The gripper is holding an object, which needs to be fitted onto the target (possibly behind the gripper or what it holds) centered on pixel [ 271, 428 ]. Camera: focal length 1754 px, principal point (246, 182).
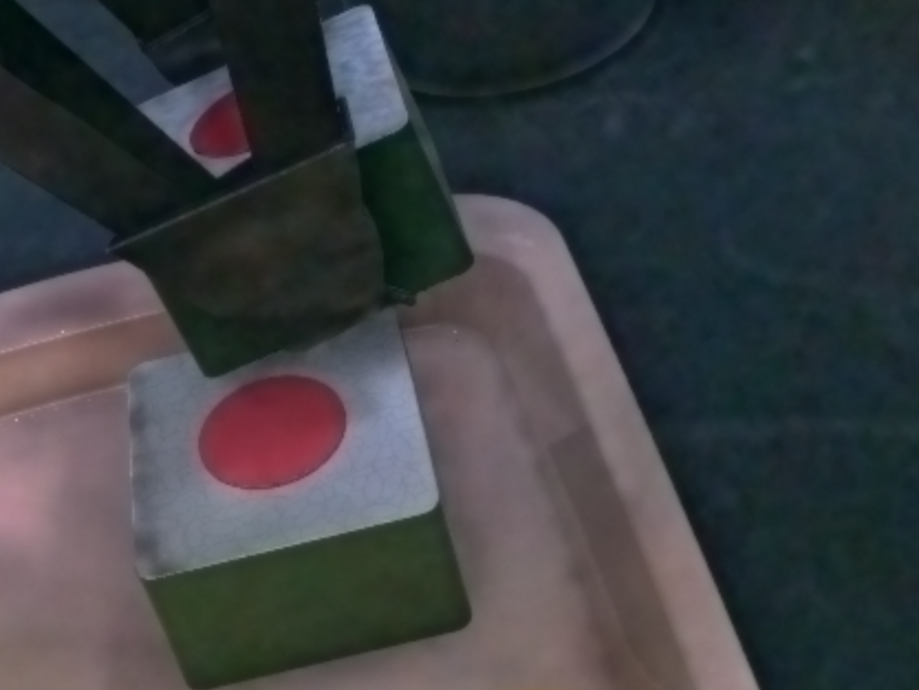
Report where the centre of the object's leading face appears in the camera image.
(325, 253)

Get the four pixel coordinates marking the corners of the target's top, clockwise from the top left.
(124, 362), (394, 294), (442, 505), (131, 580)

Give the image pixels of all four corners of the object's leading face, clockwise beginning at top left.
(194, 236), (430, 133), (479, 272), (205, 388)

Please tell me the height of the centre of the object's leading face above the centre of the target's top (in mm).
6.0 mm

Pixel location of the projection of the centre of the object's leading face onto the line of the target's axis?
(258, 393)

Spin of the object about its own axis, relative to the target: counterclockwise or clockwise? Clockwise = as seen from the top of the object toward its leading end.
Counterclockwise

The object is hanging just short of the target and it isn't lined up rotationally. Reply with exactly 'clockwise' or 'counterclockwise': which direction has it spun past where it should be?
counterclockwise

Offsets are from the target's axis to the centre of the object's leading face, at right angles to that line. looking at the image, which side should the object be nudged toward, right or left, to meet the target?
left

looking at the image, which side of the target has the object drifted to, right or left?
right

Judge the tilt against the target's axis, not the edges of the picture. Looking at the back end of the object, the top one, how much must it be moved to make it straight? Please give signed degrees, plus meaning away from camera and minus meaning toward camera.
-8.8°

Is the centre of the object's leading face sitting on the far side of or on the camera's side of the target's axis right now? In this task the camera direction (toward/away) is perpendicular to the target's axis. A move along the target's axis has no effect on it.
Far side

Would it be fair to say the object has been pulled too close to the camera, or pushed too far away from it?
pushed

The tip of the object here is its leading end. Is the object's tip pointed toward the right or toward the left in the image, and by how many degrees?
Toward the right, 8.6°

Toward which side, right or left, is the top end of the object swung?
left

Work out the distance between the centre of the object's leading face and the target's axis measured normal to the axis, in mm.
25.3 mm
